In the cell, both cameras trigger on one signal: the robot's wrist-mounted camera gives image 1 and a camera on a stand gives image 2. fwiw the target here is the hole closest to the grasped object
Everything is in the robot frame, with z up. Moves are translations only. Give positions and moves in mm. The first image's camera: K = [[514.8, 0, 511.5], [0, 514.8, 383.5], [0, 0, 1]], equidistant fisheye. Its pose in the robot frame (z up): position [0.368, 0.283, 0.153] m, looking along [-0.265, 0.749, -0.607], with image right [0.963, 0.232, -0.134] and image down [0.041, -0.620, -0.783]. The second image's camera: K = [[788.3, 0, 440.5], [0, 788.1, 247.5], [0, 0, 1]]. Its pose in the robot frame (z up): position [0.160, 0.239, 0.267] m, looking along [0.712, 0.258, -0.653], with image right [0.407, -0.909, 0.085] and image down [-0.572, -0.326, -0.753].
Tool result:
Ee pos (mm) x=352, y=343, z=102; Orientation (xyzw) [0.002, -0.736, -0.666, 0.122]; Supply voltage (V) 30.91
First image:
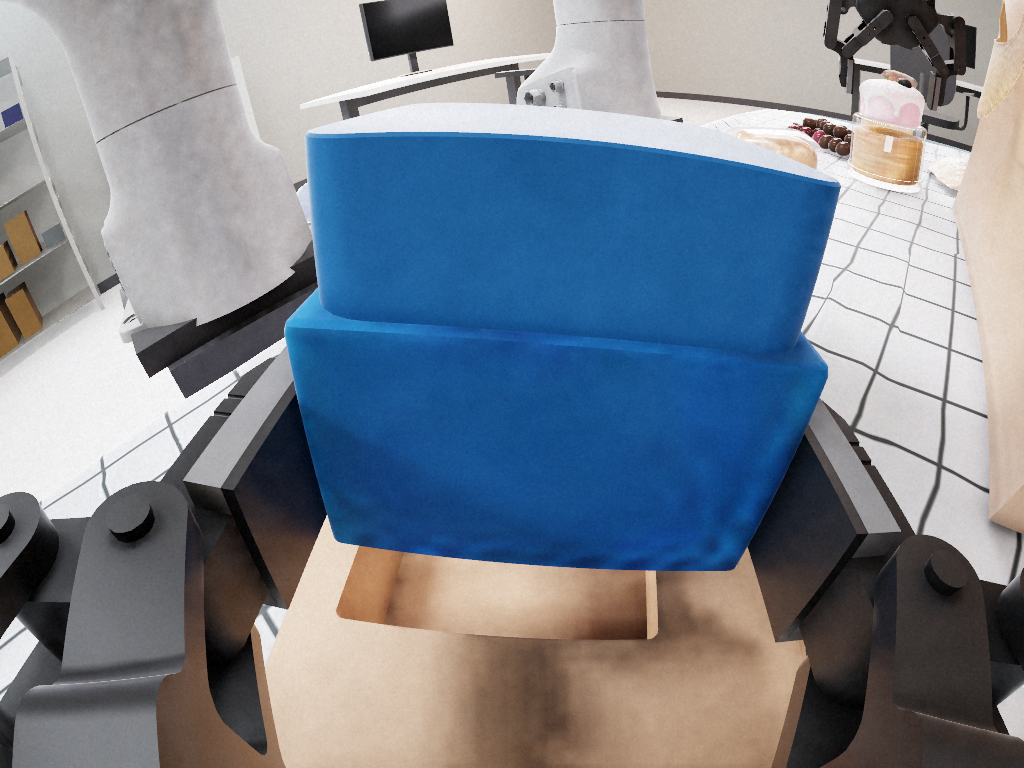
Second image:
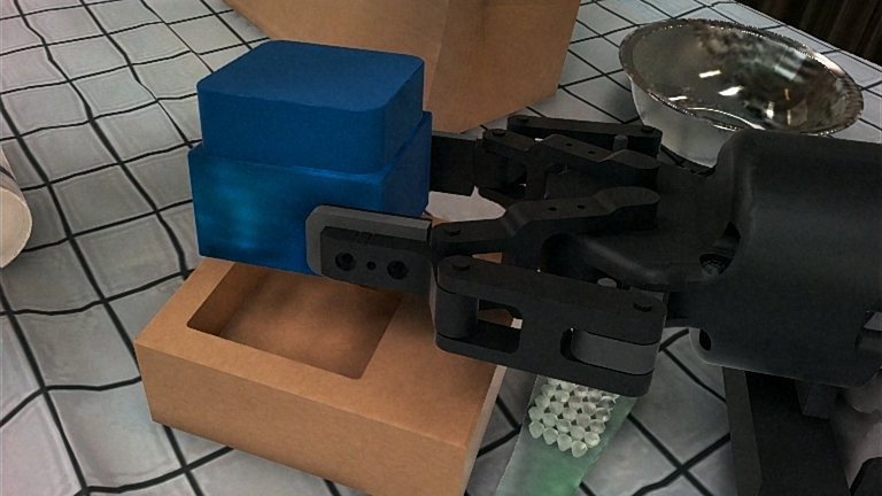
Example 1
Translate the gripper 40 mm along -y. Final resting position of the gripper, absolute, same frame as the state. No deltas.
x=352, y=303, z=102
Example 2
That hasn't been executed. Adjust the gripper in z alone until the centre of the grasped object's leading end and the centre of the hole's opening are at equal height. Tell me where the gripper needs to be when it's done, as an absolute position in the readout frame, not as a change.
x=352, y=343, z=79
